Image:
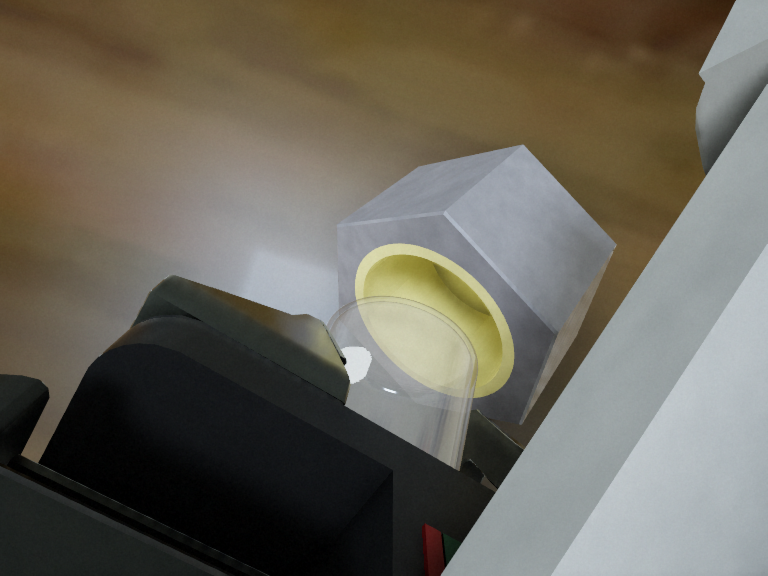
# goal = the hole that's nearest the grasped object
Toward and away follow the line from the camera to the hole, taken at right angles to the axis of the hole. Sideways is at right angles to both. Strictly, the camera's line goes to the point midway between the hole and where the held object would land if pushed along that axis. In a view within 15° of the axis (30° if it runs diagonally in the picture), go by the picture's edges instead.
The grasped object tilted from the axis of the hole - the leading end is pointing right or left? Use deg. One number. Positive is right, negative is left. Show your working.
Leading end at (402, 344)
20 mm back along its center line: (382, 407)
If it were straight, that would be at (355, 393)
The difference has a component of 28.3 px right
At about 4.19 px/mm, that's 28.3 / 4.19 = 6.8 mm
Its back end leans asin(6.8 / 20) = 20° that way, so its leading end points left
Answer: -20
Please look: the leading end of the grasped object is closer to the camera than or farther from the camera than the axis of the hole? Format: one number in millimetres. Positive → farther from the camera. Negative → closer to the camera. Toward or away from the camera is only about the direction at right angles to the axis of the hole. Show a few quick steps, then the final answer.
Leading end at (402, 344), hole at (427, 325)
Gap along the axis ≈ 7.5 mm
Pushed straight in, it lands at (418, 328)
Its miss has a component of 8.5 px farther from the camera
Scale that way ≈ 2.25 px/mm
Offset = 8.5 / 2.25 = 3.8 mm
Answer: +3.8
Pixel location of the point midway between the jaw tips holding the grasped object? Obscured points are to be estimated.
(386, 383)
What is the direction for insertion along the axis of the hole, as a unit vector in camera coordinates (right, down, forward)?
[0.59, -0.53, 0.61]
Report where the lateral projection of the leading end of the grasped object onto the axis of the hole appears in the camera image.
(412, 342)
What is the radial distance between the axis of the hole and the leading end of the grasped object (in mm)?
4.0 mm
